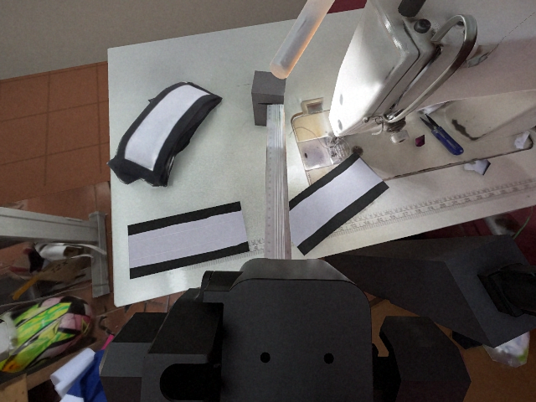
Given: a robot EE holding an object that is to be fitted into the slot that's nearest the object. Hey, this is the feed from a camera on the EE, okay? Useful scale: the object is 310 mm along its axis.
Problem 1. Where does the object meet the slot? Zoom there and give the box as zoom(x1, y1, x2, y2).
zoom(220, 40, 320, 140)
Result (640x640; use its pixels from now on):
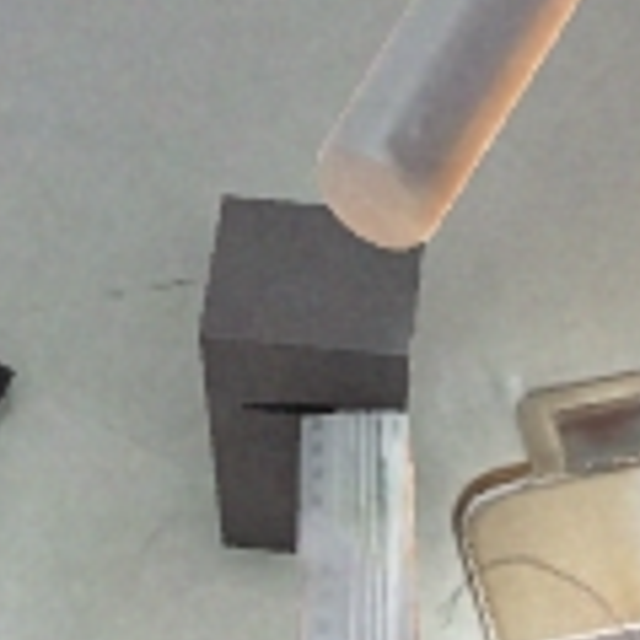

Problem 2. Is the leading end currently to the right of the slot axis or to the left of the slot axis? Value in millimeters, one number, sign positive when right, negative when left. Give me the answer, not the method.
15.5

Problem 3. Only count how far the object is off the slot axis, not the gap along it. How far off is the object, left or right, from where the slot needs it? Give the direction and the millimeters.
15.5 mm right

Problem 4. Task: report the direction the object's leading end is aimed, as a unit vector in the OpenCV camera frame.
[0.01, -0.88, 0.47]

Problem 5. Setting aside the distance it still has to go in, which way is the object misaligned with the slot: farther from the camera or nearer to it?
Nearer

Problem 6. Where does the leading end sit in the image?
(354, 415)

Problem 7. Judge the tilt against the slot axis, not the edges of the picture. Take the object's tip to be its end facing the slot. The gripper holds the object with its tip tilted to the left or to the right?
The tip is tilted to the left.

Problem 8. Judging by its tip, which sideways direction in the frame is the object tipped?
Left

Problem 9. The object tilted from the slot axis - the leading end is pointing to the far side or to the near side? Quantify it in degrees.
Far side, 14 degrees

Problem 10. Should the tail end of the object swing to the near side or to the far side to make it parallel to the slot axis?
Far side

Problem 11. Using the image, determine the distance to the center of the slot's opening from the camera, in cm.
37.1 cm

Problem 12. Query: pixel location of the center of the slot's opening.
(298, 408)

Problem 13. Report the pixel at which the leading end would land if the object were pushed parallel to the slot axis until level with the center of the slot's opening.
(355, 407)

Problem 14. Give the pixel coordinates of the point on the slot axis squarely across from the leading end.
(297, 416)

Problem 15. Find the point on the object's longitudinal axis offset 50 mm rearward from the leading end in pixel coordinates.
(356, 542)
